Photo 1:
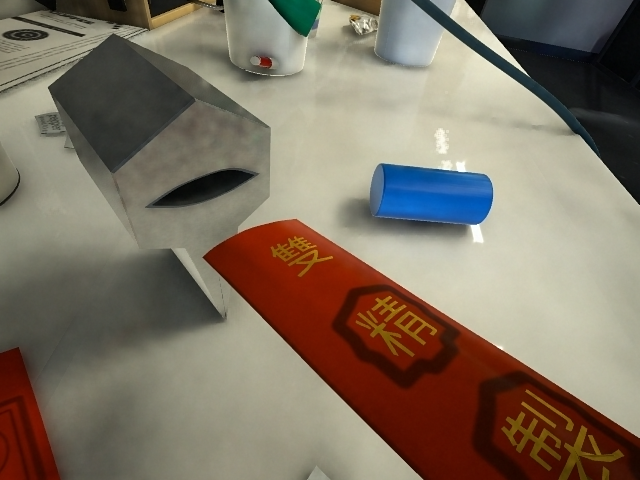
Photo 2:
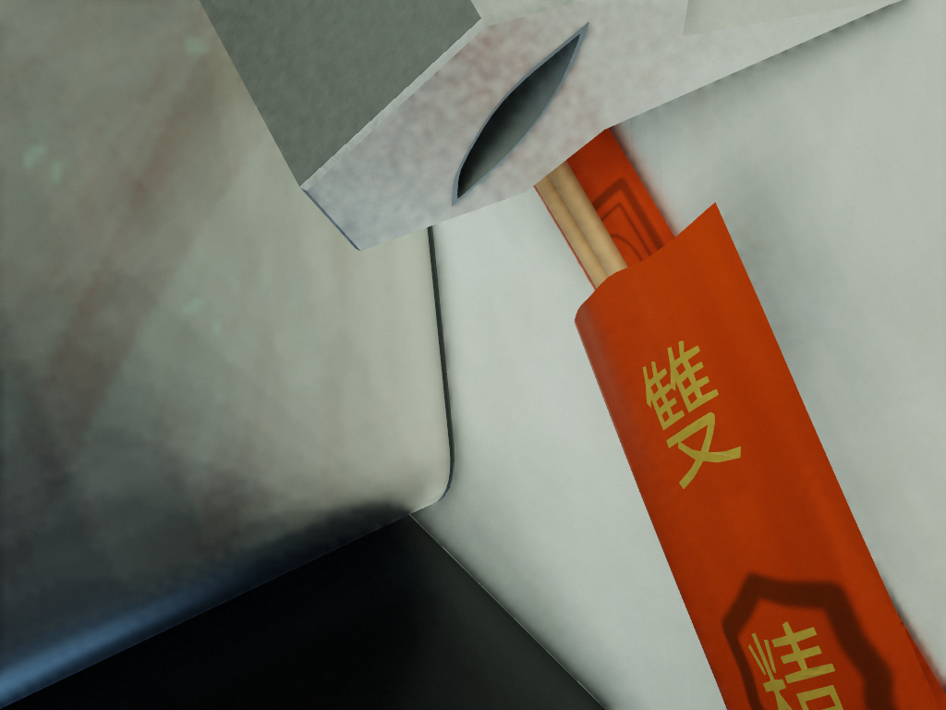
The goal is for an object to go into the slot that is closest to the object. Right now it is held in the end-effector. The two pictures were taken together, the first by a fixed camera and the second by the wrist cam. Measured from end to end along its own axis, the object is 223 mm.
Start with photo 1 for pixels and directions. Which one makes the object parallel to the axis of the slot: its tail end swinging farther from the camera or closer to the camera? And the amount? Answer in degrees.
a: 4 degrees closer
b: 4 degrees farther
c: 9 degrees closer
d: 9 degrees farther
d
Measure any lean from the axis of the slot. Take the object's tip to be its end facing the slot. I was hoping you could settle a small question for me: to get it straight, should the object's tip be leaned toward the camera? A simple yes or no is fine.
Yes
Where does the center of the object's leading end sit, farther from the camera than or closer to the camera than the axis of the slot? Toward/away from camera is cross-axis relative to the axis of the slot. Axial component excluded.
farther
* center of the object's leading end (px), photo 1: (252, 234)
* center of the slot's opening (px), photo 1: (208, 187)
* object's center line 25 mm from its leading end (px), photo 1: (319, 287)
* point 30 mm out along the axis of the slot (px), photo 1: (274, 256)
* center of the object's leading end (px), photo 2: (634, 263)
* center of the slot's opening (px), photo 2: (509, 126)
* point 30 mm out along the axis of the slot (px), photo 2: (659, 383)
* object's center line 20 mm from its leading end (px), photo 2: (712, 452)
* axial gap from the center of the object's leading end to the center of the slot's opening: 1.85 cm
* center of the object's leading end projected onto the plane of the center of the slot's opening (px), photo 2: (542, 108)
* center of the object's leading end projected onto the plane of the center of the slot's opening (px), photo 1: (214, 196)
